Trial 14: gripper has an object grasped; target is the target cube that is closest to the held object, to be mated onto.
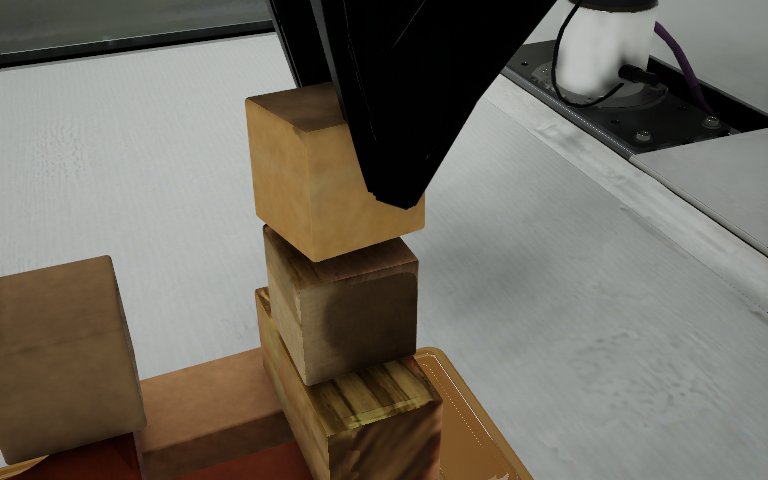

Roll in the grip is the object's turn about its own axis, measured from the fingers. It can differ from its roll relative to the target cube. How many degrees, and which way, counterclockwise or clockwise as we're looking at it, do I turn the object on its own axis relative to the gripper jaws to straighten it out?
9 degrees clockwise

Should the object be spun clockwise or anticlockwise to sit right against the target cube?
clockwise

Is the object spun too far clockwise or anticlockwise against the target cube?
anticlockwise

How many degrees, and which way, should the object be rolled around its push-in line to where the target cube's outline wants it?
10° clockwise.

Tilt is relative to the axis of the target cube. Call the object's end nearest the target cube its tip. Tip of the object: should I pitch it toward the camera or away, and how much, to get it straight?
Away, 7°

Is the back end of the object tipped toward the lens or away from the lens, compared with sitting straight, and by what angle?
Away from the lens, 7°

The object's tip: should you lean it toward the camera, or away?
away
